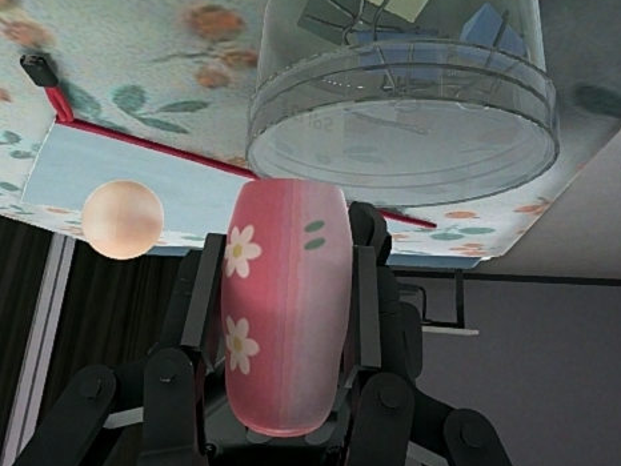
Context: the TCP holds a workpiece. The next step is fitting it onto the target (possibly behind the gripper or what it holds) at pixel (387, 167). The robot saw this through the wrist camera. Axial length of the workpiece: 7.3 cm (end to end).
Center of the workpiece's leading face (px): [291, 191]
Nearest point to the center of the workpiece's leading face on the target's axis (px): [387, 197]
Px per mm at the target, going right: 3.2
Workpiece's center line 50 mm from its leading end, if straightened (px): [280, 351]
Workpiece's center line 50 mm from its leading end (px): [282, 350]
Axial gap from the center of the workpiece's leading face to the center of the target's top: 10 mm
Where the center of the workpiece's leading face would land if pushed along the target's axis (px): [293, 161]
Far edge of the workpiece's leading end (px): [296, 201]
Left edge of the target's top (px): [246, 164]
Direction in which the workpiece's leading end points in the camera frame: [0.07, -0.98, 0.19]
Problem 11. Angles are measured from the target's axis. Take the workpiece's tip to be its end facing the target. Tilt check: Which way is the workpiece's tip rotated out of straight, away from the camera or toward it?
The tip is rotated 5° toward the camera.
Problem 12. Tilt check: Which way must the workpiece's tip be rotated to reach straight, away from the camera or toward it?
The tip must be rotated 5° away from the camera.
